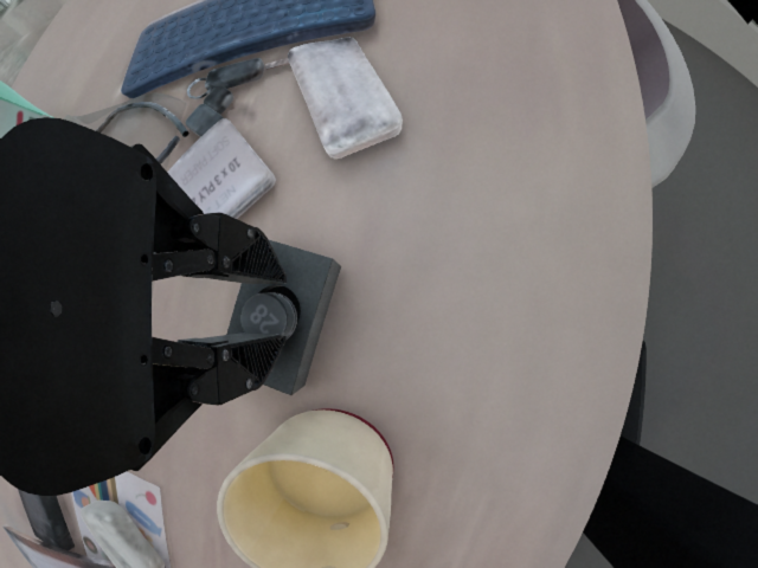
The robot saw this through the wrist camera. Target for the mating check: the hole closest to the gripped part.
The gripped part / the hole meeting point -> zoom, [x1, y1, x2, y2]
[210, 250, 350, 390]
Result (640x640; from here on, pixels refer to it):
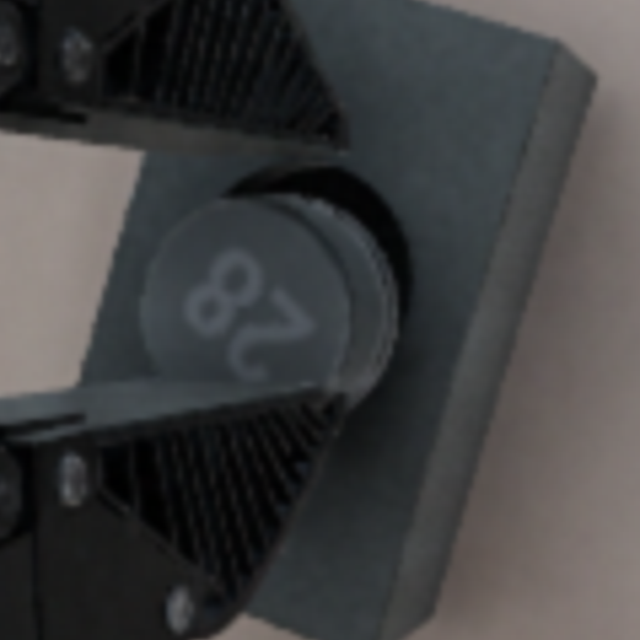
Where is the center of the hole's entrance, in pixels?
[299, 278]
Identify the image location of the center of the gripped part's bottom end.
[291, 310]
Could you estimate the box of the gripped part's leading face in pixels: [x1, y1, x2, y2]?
[189, 196, 398, 423]
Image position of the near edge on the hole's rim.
[412, 280]
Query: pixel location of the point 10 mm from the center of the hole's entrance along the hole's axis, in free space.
[273, 277]
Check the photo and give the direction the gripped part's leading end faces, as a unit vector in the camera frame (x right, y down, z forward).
[0.06, 0.06, 1.00]
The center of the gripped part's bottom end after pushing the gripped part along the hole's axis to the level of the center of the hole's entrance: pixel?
[300, 310]
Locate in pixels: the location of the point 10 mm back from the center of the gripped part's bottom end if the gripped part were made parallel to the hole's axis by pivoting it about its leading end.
[264, 310]
